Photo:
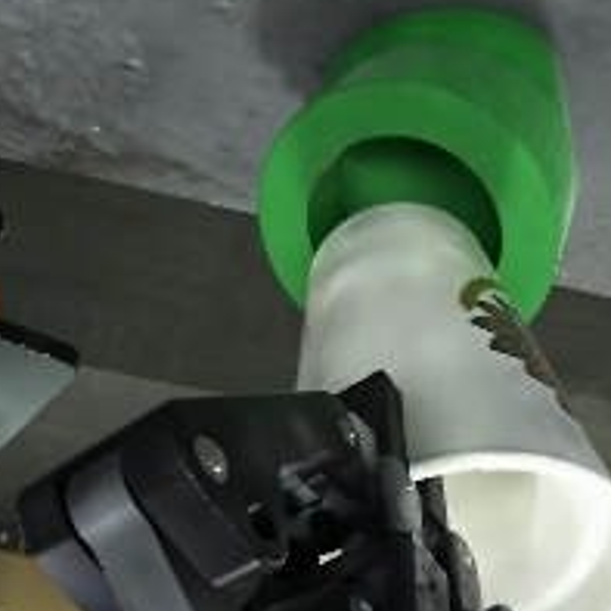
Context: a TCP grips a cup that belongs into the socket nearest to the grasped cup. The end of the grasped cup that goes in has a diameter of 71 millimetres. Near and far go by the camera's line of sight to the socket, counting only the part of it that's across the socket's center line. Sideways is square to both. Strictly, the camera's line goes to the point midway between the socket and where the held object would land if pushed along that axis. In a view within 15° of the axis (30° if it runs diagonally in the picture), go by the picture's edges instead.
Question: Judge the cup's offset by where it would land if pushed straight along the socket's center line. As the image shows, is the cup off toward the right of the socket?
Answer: Yes
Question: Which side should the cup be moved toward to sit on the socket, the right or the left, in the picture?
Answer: left
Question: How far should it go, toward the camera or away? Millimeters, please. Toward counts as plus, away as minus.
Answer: +10.9 mm
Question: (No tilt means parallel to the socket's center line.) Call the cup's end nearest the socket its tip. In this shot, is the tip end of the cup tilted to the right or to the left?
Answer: It's tilted to the left.
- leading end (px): (397, 281)
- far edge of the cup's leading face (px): (359, 348)
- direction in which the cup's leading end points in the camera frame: [-0.08, -0.50, 0.86]
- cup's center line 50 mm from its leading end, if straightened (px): (353, 353)
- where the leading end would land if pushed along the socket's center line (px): (406, 266)
